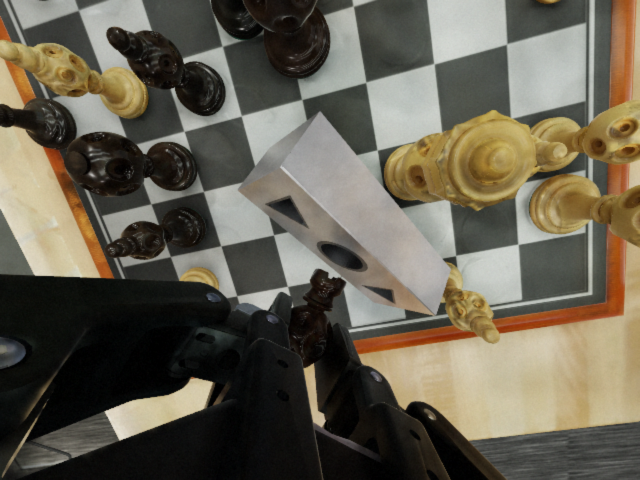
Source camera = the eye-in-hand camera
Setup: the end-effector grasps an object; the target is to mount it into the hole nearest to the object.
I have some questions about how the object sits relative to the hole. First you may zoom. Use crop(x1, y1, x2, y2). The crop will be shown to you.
crop(210, 210, 390, 390)
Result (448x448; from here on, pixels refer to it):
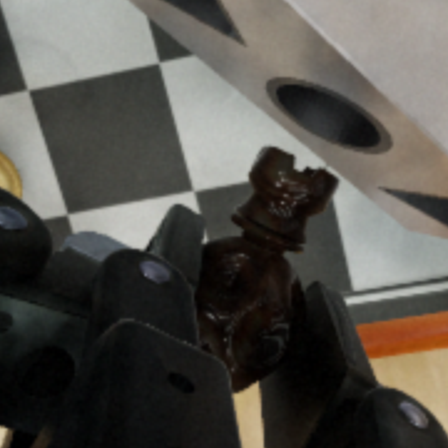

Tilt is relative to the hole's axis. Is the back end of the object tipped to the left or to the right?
right

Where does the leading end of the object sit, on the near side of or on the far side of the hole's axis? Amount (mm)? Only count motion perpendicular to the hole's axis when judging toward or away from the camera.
1.6 mm to the far side

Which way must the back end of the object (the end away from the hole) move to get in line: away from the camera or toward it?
Toward it

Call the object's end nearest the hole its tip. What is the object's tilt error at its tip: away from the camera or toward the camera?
The tip is off by 11.2° toward the camera.
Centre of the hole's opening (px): (327, 117)
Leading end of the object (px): (301, 160)
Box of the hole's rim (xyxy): [276, 84, 380, 147]
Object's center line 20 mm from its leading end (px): (257, 259)
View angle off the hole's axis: 69.9°
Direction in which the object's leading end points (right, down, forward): [0.42, -0.89, 0.18]
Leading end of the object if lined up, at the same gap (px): (305, 159)
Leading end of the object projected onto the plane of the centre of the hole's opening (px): (323, 118)
